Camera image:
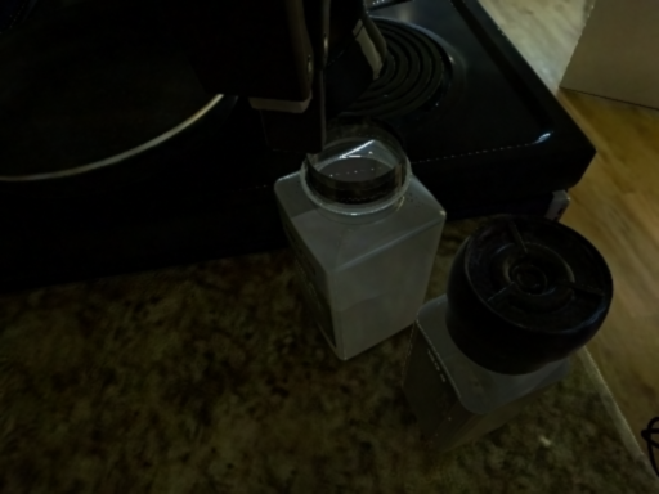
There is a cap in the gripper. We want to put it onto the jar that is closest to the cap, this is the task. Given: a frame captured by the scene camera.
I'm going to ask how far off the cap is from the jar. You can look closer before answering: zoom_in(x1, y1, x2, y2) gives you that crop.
zoom_in(200, 0, 430, 230)
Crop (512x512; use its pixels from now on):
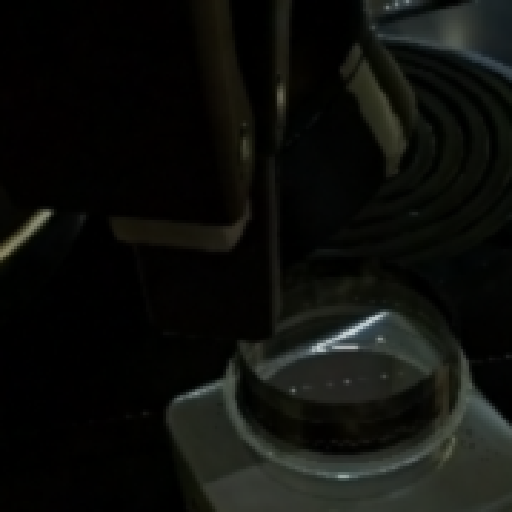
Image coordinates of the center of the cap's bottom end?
[278, 183]
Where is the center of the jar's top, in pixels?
[344, 325]
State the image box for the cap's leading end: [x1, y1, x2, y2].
[157, 76, 417, 298]
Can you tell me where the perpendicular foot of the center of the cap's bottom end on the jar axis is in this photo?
[340, 173]
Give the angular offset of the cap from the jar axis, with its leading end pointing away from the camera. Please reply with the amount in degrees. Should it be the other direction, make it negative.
-3
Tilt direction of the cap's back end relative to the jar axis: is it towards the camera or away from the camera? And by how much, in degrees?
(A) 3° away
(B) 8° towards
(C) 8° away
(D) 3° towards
A
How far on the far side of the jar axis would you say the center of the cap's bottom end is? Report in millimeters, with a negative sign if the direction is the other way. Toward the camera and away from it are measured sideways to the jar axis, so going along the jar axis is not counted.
-1.8
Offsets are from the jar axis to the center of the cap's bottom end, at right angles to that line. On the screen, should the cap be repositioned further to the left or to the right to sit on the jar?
It should be repositioned further to the right.
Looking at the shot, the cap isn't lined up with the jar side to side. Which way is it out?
Left
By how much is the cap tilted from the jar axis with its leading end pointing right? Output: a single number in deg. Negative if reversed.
27
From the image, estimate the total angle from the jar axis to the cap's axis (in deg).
27°
